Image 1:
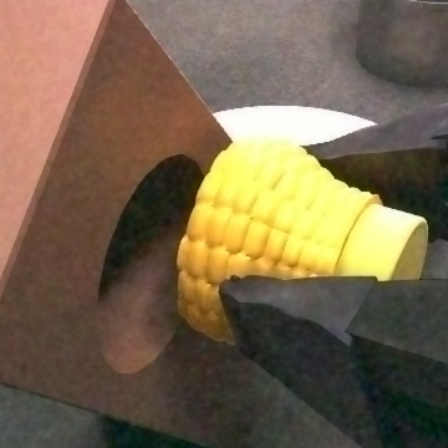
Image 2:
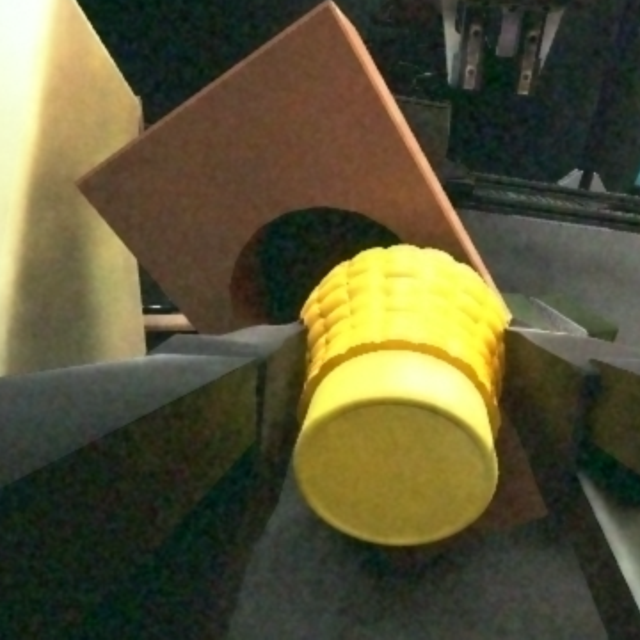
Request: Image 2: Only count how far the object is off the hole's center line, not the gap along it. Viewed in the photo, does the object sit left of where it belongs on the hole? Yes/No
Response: No
